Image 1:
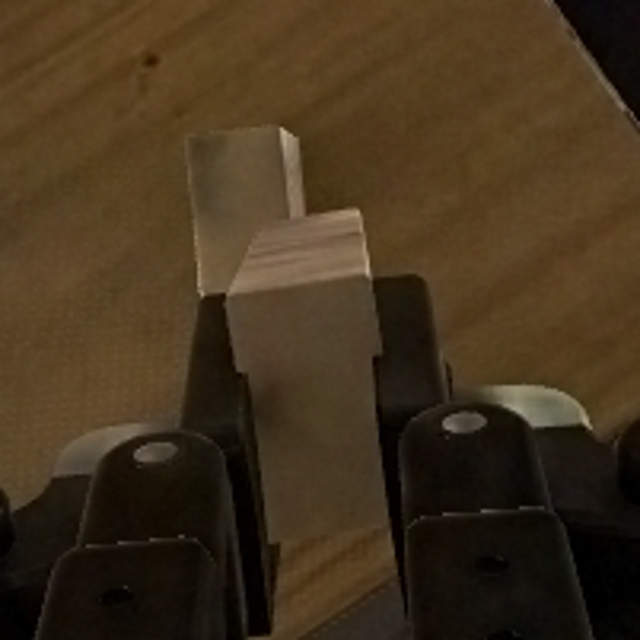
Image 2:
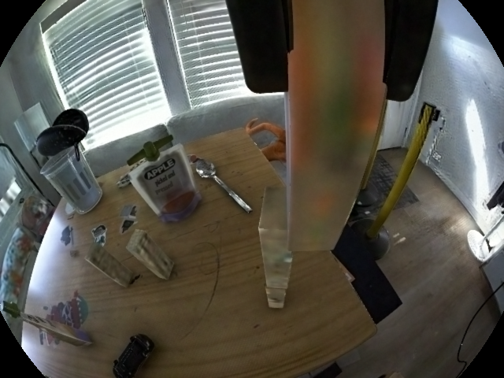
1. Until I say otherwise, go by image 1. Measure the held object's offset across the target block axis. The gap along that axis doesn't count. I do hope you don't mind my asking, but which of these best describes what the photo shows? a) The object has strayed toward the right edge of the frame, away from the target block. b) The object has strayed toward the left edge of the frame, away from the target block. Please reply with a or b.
a
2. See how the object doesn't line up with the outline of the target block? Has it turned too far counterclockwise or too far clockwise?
counterclockwise
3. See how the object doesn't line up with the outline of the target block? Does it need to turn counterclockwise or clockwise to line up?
clockwise
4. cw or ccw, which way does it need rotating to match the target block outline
cw
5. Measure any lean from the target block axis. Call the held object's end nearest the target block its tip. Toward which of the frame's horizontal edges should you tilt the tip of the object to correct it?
Toward the bottom edge
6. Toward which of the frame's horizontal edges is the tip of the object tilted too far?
Toward the top edge
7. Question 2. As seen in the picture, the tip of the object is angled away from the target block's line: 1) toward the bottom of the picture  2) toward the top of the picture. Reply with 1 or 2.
2
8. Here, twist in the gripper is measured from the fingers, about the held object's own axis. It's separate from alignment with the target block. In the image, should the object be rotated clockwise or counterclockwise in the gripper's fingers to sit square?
clockwise
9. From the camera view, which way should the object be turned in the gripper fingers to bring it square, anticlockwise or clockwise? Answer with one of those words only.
clockwise
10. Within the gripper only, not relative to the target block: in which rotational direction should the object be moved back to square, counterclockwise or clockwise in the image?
Clockwise
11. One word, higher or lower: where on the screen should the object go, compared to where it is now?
higher
